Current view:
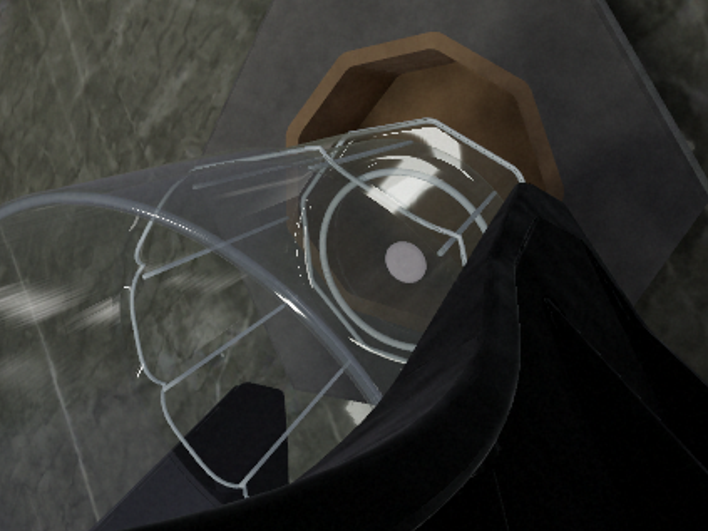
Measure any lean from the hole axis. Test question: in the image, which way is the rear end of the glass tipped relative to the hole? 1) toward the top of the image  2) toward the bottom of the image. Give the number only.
2

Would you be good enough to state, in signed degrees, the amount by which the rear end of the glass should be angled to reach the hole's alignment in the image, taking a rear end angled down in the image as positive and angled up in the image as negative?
-10°

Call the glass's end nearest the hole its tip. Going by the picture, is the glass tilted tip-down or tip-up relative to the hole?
tip-up

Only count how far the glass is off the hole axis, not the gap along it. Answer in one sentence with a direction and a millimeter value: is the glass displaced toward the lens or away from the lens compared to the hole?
It is displaced 6.4 mm toward the lens.

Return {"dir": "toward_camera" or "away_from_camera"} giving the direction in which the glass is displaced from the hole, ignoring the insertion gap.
{"dir": "toward_camera"}

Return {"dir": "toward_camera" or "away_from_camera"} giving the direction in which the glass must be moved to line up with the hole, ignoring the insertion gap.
{"dir": "away_from_camera"}

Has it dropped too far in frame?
Yes

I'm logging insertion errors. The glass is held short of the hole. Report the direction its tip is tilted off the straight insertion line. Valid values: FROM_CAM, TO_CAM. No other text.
TO_CAM

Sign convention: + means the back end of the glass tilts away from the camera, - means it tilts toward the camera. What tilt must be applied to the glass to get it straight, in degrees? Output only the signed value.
-5

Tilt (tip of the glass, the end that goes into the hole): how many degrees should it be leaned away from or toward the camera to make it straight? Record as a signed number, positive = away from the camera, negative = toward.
5°
